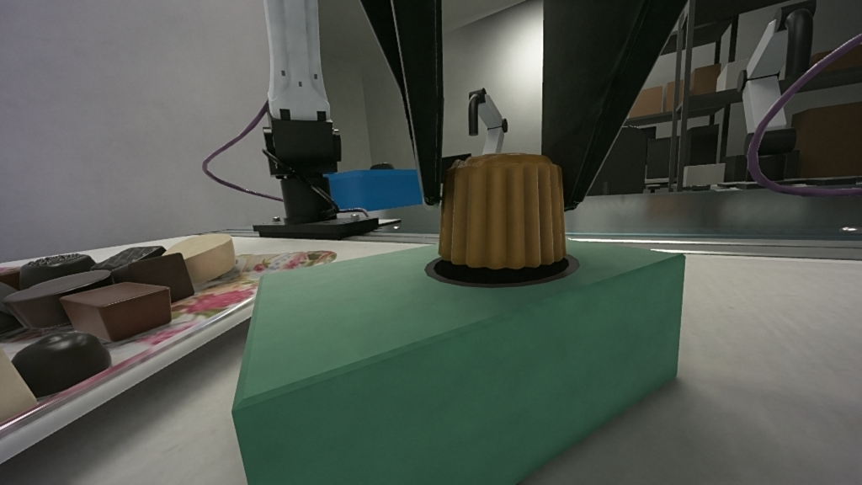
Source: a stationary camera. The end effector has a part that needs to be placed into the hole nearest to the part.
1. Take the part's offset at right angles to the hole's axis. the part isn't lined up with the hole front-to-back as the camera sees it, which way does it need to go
forward, toward the camera
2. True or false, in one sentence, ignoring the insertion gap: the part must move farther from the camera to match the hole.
False, it must not move farther from the camera.
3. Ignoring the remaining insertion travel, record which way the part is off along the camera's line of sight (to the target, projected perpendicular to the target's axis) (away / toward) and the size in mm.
Away, 2.2 mm
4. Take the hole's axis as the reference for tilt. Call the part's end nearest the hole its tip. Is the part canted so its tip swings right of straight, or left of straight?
Left
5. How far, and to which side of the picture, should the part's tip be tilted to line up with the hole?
3° to the right
